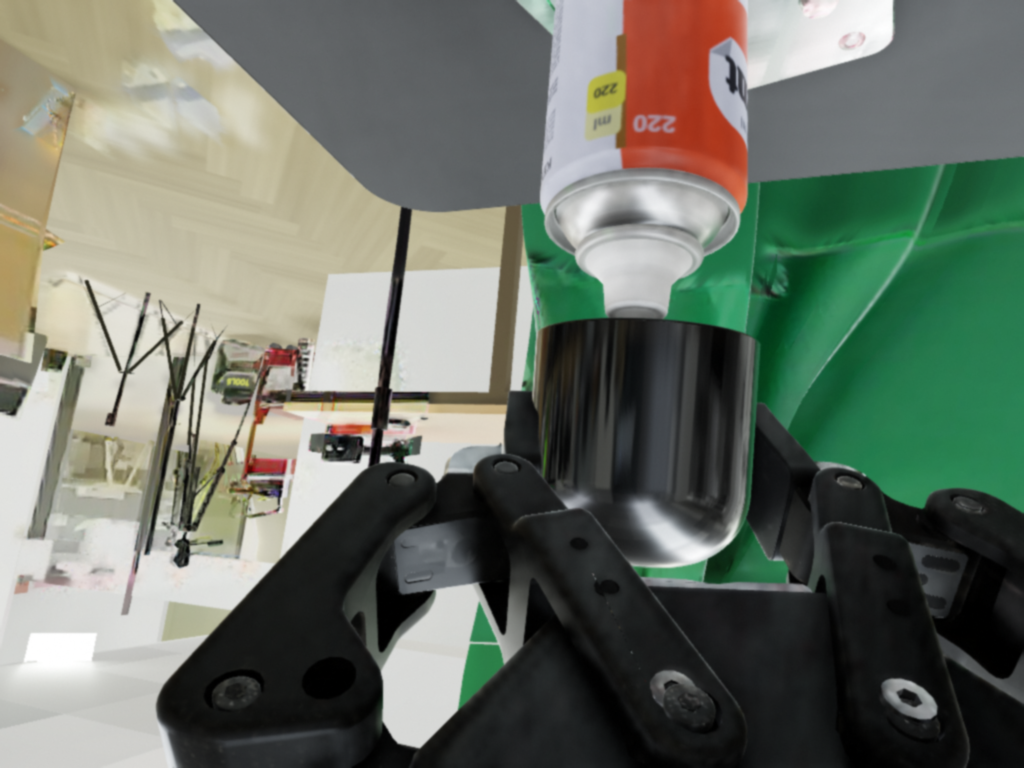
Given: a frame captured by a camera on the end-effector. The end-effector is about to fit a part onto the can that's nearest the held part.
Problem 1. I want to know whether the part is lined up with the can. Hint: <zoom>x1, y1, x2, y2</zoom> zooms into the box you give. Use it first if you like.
<zoom>470, 240, 810, 580</zoom>
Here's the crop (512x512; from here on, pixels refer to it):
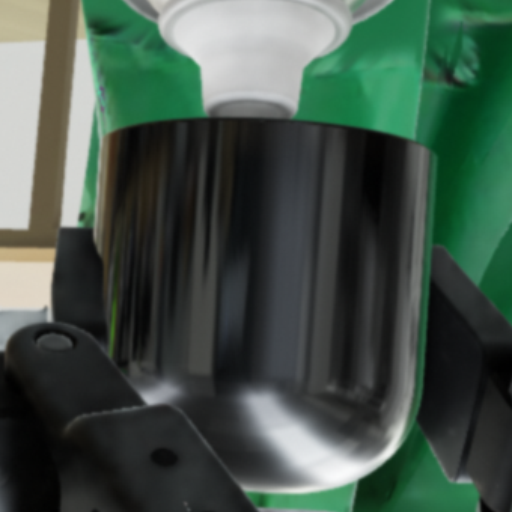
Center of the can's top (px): [249, 114]
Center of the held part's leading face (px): [262, 153]
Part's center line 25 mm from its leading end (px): [253, 306]
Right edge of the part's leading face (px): [434, 162]
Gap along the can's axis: 7.5 mm
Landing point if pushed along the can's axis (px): [264, 110]
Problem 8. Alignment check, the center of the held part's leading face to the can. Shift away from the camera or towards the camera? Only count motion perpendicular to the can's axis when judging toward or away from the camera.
Away
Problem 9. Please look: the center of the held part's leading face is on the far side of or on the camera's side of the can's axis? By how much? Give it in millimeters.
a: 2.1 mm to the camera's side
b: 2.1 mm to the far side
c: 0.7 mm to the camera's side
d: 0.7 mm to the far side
a
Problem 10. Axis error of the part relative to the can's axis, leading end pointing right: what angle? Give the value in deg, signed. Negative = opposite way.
1
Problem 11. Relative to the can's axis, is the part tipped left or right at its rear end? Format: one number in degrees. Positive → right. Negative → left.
-1
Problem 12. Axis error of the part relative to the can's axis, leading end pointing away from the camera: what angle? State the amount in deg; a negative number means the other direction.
-6
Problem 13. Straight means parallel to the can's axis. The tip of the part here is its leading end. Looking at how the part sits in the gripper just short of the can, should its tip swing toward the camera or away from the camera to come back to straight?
Its tip should swing 6° away from the camera.
